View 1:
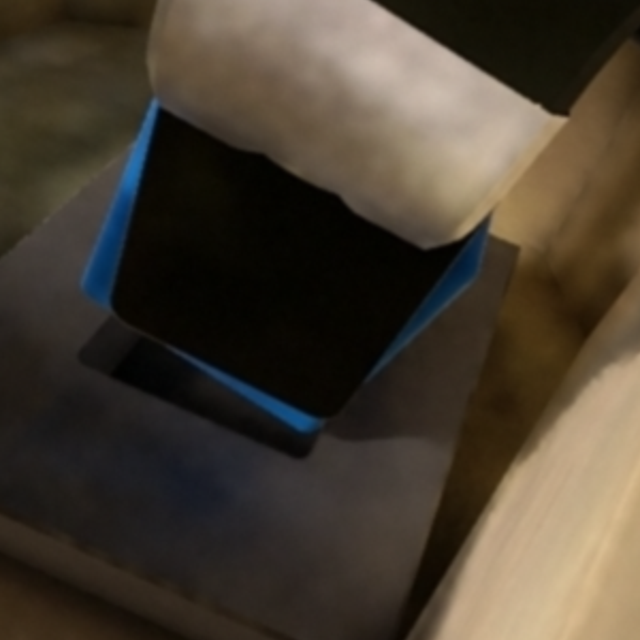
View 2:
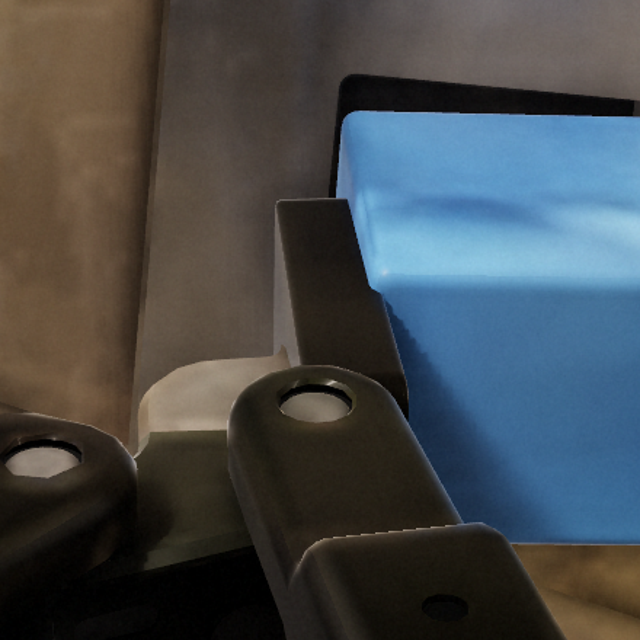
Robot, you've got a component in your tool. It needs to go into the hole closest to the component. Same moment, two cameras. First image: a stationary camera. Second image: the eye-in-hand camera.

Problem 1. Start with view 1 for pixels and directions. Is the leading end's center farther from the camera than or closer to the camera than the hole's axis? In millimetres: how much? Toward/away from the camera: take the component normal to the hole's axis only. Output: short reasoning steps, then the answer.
View 1: leading end at [250, 288], hole at [249, 320]
View 2: leading end at [484, 239], hole at [479, 230]
Let g be the gap along the axis, d the offset away from view 1's camera, and s the offset to the right in view 1
s ≈ -0.3 mm
In view 1 it looks 3.8 mm out along the axis: 0.64 g + 0.77 d = 3.8
In view 2 it looks 0.2 mm across the axis (right is positive): 1.0 d - 0.07 s = 0.2
Solving: g = 5.7 mm, d = 0.2 mm
So: 0.2 mm farther
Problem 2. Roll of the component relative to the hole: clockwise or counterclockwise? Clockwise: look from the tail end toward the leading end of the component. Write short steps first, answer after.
Across its leading end, its midline runs from [146, 218] to [346, 352]
Matched to the hole, that would run from [149, 215] to [344, 355]
So it's rolled about 2° counterclockwise
So: Counterclockwise
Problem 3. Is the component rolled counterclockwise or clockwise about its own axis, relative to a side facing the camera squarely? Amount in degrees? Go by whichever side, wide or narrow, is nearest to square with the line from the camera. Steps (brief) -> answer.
Across its leading end, its midline runs from [146, 218] to [346, 352]
Square to the camera, that would run from [147, 217] to [346, 353]
So it's rolled about 1° counterclockwise
So: 1 degree counterclockwise
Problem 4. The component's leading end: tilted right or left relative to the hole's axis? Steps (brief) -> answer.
Leading end at [250, 288]
10 mm back along its center line: [288, 233]
If it were straight, that would be at [257, 224]
The difference has a component of 31.5 px right
At about 9.47 px/mm, that's 31.5 / 9.47 = 3.3 mm
Its tail end leans asin(3.3 / 10) = 19° that way, so its leading end points left
So: Left
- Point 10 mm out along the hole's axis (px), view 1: [255, 263]
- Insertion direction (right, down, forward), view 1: [-0.22, 0.60, 0.77]
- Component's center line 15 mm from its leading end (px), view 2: [510, 324]
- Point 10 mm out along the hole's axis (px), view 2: [486, 251]
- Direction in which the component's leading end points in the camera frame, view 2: [-0.04, -0.50, 0.86]
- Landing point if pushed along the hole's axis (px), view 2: [480, 227]
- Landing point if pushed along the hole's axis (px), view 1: [246, 318]
